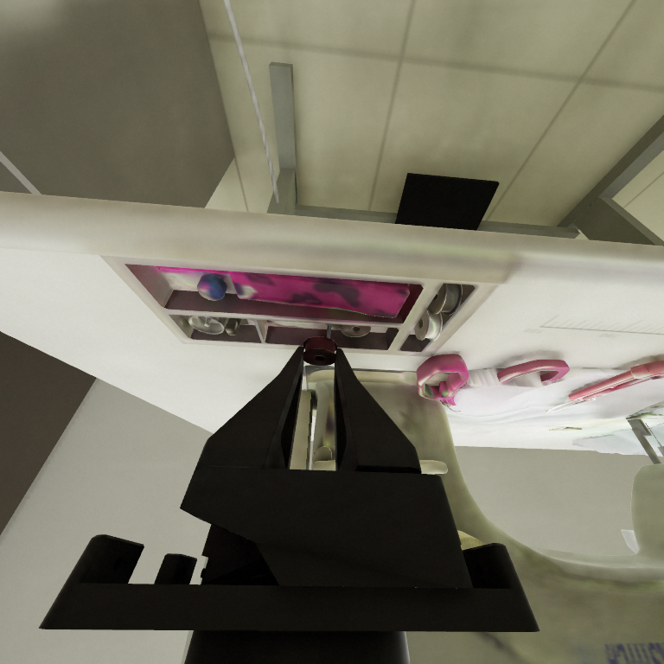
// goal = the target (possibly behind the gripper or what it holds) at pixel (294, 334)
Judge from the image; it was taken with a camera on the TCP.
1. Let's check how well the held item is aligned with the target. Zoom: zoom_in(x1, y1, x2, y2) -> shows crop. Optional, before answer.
zoom_in(160, 210, 420, 470)
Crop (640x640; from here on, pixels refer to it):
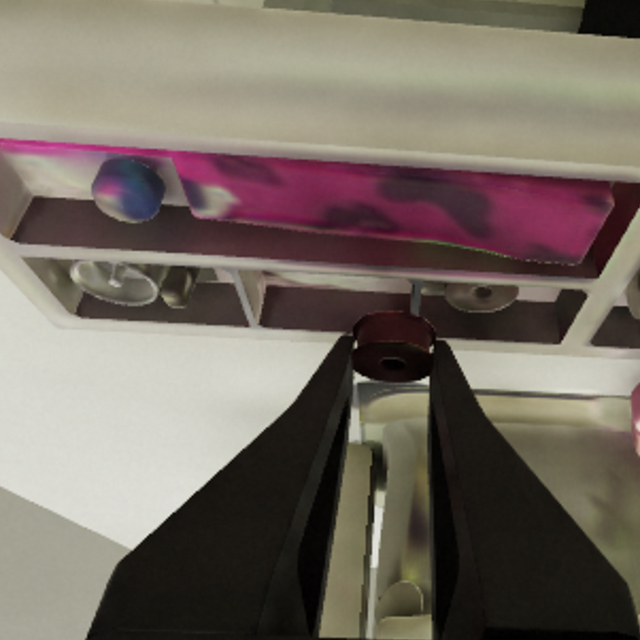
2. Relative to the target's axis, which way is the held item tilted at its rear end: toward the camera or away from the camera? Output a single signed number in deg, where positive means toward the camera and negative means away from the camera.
1
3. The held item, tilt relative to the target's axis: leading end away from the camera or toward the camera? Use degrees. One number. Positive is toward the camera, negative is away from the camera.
-1
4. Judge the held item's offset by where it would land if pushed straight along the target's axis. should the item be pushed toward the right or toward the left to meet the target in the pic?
toward the left
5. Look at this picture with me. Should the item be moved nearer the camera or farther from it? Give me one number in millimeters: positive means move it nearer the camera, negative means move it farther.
-10.9 mm
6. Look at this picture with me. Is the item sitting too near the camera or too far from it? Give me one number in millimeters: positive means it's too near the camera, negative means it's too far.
+10.9 mm
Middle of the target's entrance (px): (330, 305)
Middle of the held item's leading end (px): (394, 333)
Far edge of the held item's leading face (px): (390, 353)
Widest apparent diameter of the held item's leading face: 84 px
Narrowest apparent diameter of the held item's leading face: 43 px
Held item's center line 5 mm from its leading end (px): (393, 351)
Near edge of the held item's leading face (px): (399, 310)
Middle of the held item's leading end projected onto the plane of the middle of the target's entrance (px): (397, 289)
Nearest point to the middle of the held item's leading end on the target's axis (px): (325, 348)
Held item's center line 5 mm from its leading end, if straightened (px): (393, 351)
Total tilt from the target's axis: 1°
